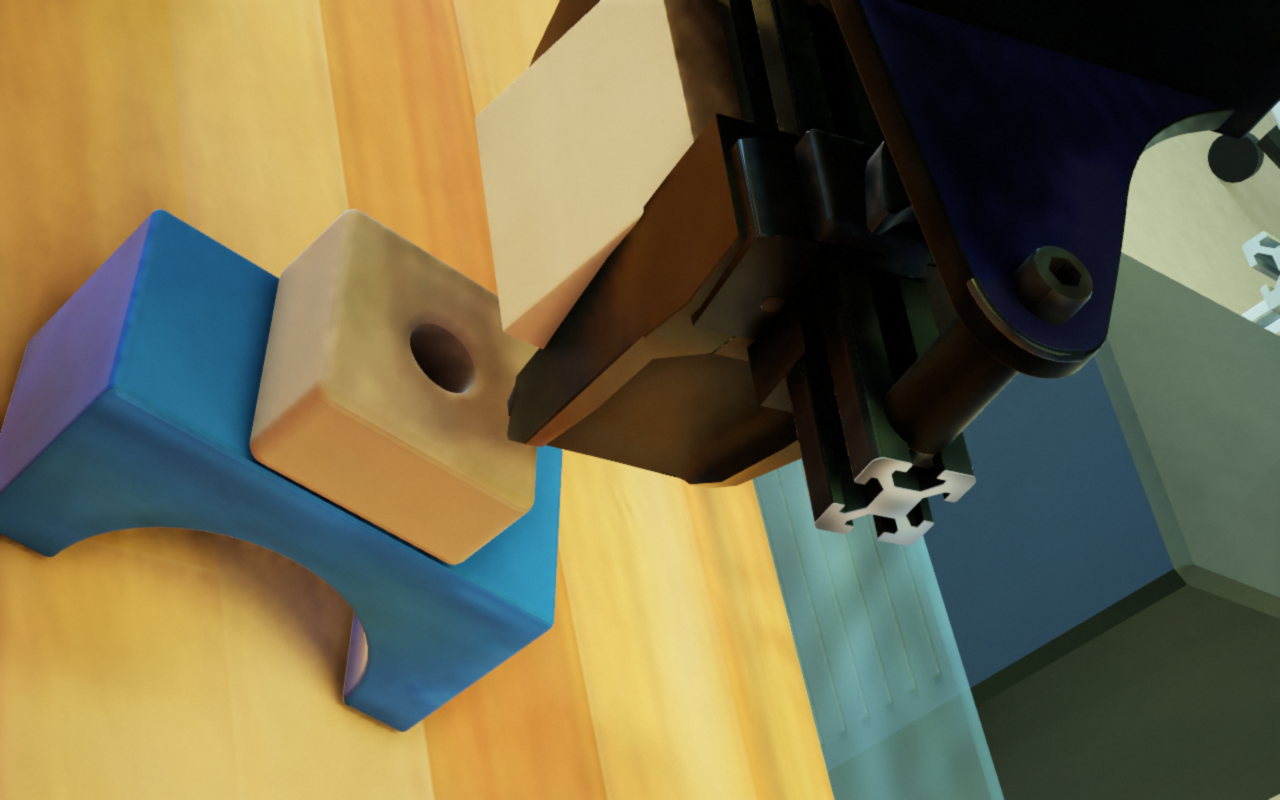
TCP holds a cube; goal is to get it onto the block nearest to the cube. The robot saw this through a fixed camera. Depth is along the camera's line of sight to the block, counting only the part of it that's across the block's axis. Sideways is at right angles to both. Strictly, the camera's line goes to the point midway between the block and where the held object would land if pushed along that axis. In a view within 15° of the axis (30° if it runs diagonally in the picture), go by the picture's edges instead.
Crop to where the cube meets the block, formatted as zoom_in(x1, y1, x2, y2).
zoom_in(90, 40, 770, 720)
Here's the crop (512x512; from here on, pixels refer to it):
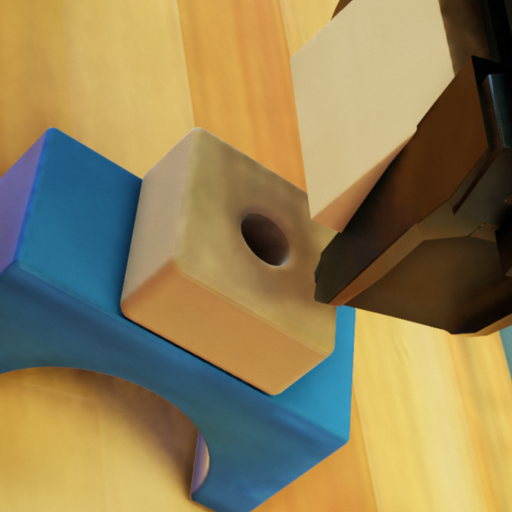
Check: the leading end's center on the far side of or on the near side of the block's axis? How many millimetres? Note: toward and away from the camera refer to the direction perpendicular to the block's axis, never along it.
far side, 2.6 mm
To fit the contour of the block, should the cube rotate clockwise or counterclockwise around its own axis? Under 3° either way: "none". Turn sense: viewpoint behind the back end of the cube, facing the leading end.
clockwise
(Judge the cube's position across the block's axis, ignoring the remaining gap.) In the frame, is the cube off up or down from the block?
down
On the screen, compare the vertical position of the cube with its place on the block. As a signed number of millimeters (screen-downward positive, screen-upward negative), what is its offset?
+3.4 mm
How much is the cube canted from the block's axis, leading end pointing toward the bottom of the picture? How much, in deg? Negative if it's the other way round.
0
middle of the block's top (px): [265, 236]
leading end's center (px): [376, 172]
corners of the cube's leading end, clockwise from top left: [288, 58], [434, 131], [465, 287], [310, 220]
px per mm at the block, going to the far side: 4.0
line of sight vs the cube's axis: 58°
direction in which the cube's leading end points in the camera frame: [-0.67, 0.51, 0.54]
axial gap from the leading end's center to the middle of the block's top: 20.3 mm
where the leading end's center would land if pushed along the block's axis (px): [288, 247]
